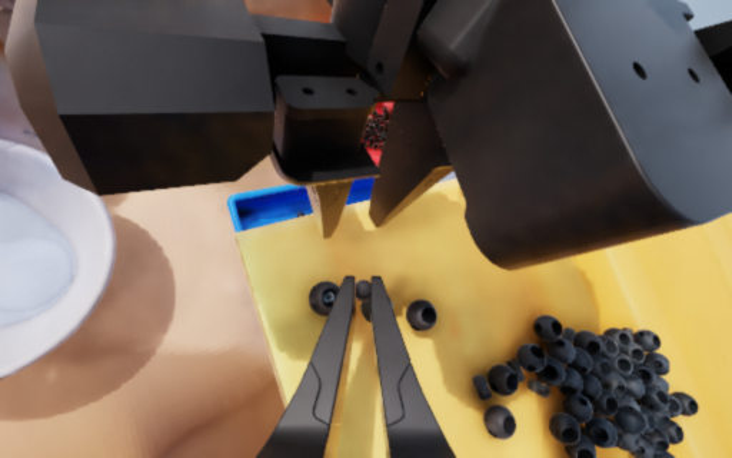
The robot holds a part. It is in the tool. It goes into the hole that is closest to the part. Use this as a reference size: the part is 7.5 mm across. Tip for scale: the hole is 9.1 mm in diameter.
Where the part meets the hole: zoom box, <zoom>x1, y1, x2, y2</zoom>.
<zoom>280, 220, 430, 370</zoom>
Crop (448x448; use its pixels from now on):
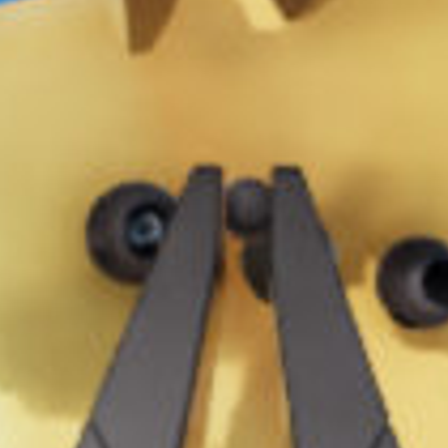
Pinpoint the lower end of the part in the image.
(250, 219)
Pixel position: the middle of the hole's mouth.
(150, 230)
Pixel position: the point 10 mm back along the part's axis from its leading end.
(249, 206)
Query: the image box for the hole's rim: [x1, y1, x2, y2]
[123, 202, 175, 258]
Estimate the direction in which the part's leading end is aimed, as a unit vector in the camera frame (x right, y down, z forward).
[0.02, 0.36, 0.93]
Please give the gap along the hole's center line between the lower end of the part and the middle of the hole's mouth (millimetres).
22.5
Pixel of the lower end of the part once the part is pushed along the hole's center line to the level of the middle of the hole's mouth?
(198, 228)
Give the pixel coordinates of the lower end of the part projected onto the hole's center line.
(196, 221)
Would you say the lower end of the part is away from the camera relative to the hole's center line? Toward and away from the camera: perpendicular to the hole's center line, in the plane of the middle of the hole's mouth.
Yes
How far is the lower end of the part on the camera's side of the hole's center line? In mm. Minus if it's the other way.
-8.5
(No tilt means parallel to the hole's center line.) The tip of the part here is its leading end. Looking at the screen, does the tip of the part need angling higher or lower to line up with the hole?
Higher
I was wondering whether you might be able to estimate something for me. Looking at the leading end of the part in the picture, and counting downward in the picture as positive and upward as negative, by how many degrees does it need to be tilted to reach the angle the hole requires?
-10.2°
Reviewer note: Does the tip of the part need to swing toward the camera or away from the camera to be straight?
The tip needs to swing 23.4° toward the camera.
